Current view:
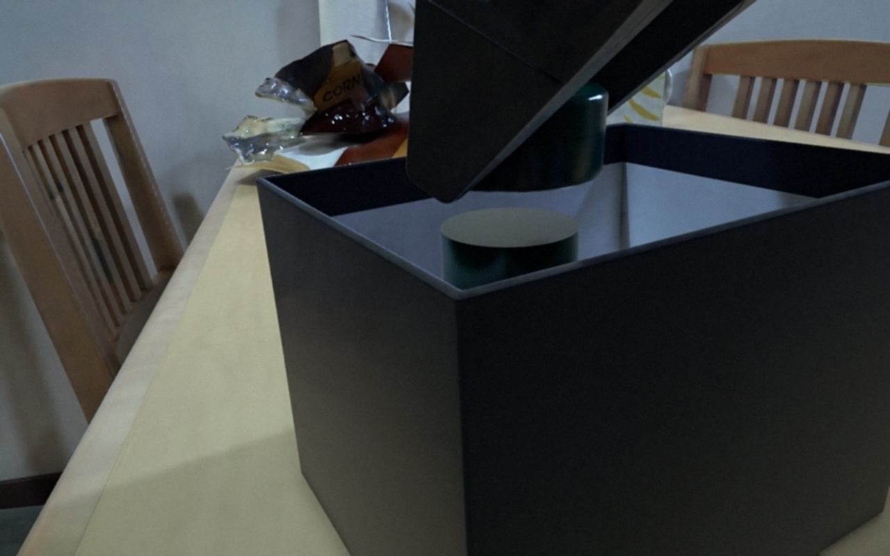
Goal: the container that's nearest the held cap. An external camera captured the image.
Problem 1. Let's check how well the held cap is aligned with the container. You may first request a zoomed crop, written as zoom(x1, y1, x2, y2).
zoom(350, 120, 680, 450)
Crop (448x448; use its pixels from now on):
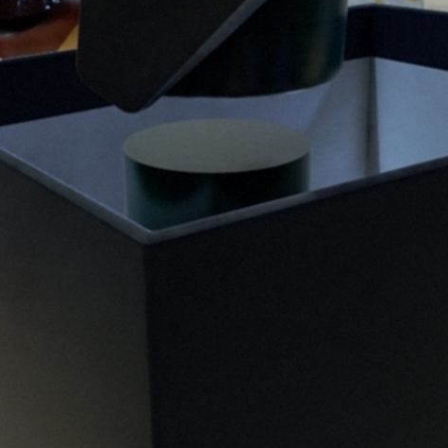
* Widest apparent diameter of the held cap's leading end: 256 px
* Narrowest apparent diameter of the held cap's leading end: 51 px
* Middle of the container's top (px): (216, 142)
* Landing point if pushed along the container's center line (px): (213, 149)
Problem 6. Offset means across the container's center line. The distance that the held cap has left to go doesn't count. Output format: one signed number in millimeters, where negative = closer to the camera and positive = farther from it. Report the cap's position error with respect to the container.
-4
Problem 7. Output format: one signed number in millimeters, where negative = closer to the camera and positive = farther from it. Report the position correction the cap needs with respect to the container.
4
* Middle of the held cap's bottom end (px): (212, 70)
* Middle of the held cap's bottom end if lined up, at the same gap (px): (215, 66)
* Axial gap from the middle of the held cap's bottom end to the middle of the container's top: 13 mm
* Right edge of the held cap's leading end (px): (341, 70)
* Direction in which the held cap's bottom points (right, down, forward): [0.02, 0.94, 0.35]
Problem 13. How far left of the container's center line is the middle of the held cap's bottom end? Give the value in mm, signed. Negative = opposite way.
1
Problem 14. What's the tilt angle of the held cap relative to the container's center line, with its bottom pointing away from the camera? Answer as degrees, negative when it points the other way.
-1
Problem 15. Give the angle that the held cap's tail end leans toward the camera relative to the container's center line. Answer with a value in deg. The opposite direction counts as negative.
-1
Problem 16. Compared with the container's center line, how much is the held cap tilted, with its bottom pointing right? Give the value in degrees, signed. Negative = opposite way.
-1
